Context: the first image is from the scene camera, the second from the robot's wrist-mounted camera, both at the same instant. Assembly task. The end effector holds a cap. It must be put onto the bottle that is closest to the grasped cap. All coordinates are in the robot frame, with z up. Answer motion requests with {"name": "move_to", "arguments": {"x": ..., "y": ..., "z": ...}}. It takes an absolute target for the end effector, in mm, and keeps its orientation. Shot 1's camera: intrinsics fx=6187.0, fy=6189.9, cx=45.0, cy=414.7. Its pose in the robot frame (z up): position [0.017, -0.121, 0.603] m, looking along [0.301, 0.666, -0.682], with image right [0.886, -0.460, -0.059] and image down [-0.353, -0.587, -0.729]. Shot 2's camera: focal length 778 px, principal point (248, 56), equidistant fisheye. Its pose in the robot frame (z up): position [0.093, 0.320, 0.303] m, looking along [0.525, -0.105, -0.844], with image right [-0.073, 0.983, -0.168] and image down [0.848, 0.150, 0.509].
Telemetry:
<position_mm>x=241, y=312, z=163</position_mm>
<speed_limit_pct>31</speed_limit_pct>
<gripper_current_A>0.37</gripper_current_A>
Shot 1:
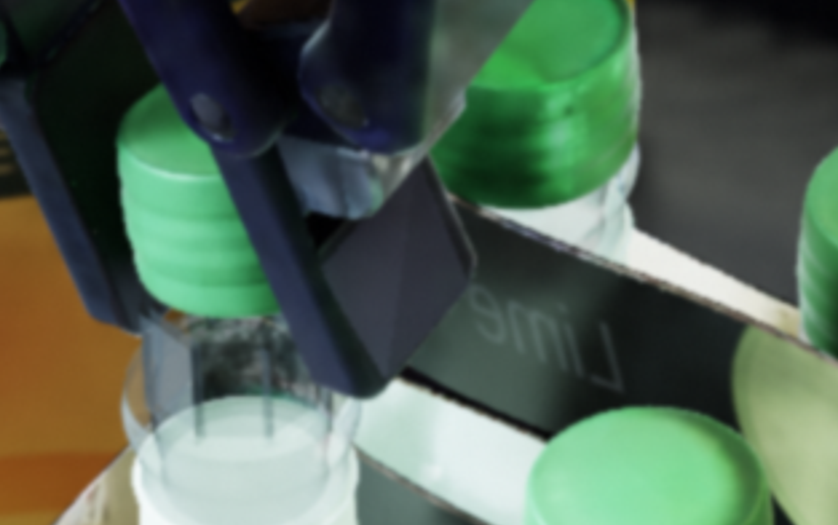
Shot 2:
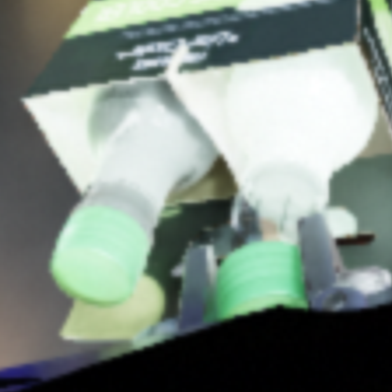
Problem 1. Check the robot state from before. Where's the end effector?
x=241, y=312, z=163
